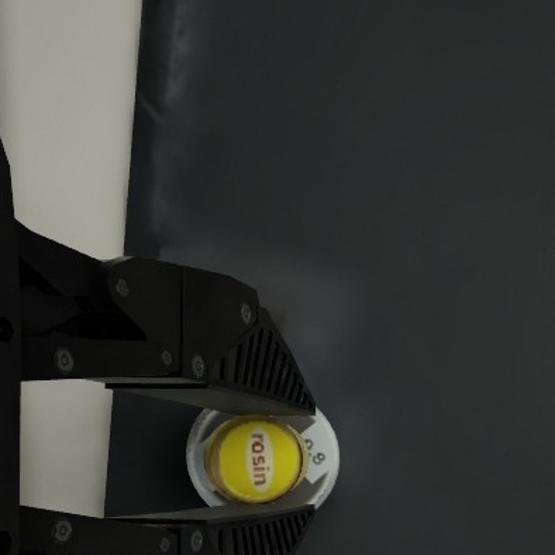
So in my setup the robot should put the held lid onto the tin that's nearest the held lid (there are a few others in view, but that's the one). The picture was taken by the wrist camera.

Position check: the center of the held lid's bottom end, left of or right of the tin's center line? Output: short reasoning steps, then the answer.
Leading end at [251, 459], tin at [269, 458]
Gap along the axis ≈ 27.4 mm
Pushed straight on, it lands at [252, 458]
Its miss has a component of 17.5 px left
Scale that way ≈ 2.82 px/mm
Offset = 17.5 / 2.82 = 6.2 mm
So: left

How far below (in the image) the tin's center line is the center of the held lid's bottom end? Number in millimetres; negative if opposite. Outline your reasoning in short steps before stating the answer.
Leading end at [251, 459], tin at [269, 458]
Gap along the axis ≈ 27.4 mm
Pushed straight on, it lands at [252, 458]
Its miss has a component of 0.7 px up in the image
Scale that way ≈ 2.61 px/mm
Offset = 0.7 / 2.61 = 0.3 mm
So: -0.3

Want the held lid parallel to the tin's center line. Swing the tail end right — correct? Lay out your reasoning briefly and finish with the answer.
Leading end at [251, 459]
10 mm back along its center line: [261, 459]
If it were straight, that would be at [251, 460]
The difference has a component of 9.9 px right
At about 3.33 px/mm, that's 9.9 / 3.33 = 3.0 mm
Its tail end leans asin(3.0 / 10) = 17° that way, so its leading end points left
So: no
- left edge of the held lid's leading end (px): [203, 459]
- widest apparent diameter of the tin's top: 75 px
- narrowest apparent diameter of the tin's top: 69 px
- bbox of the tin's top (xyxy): [231, 423, 306, 493]
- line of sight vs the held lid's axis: 17°
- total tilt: 17°
